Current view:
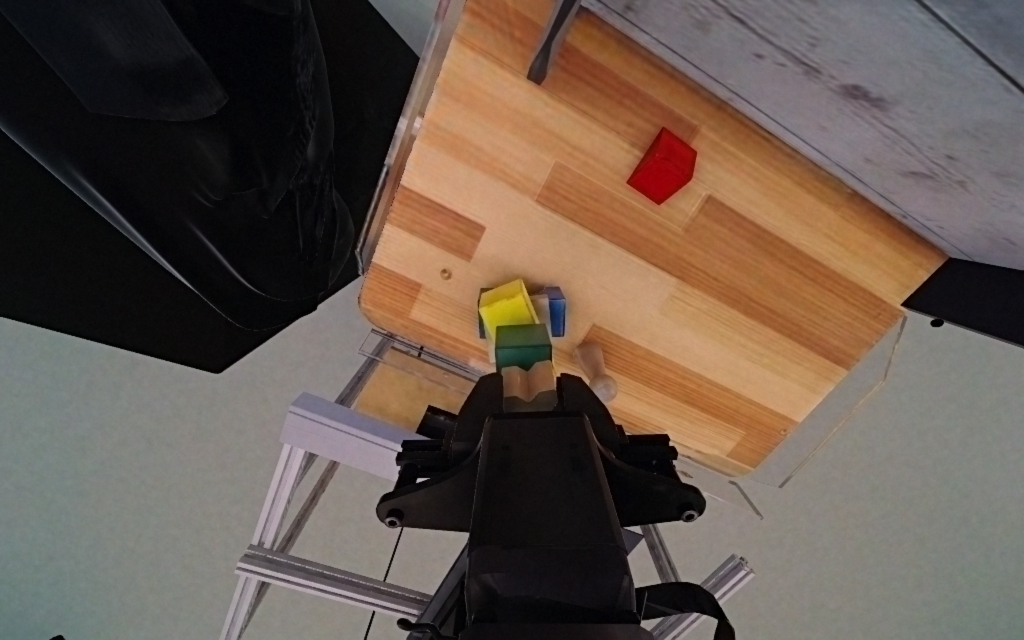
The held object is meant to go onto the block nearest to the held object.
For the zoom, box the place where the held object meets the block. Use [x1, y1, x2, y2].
[460, 310, 590, 440]
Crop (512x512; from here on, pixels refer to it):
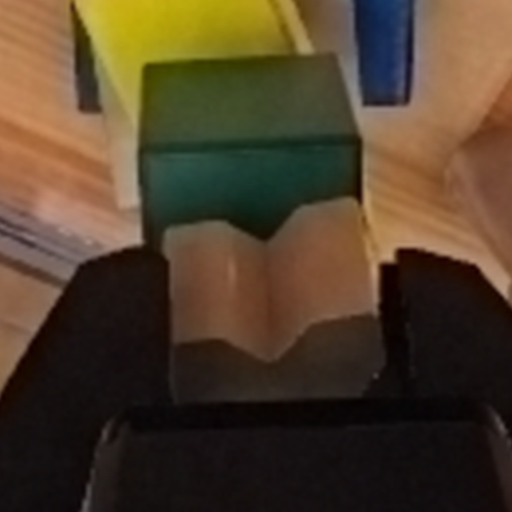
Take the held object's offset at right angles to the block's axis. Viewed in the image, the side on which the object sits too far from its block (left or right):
Right
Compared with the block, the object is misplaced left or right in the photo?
Right
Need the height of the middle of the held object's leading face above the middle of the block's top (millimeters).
8.1
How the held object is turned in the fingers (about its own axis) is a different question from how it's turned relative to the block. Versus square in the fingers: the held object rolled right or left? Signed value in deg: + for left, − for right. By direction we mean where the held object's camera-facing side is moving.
9
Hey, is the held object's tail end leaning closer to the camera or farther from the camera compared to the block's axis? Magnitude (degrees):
1° farther
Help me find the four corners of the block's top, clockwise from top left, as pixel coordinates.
[134, 150], [364, 137], [366, 328], [149, 339]
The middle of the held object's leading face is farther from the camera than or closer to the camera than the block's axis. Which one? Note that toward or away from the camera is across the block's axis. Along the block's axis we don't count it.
Farther
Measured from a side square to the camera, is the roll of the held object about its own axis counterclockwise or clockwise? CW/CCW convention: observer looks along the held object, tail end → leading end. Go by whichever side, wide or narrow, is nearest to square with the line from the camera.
Counterclockwise
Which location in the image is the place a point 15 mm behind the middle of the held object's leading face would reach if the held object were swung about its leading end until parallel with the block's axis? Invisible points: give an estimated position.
[285, 363]
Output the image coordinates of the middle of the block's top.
[253, 241]
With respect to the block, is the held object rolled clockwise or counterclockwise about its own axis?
Counterclockwise
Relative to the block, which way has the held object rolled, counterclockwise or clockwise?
Counterclockwise
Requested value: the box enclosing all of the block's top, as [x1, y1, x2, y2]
[134, 137, 366, 339]
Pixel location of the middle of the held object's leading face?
[276, 293]
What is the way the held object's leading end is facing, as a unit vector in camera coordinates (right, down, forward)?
[0.01, -0.40, 0.92]
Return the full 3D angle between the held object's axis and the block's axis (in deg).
2
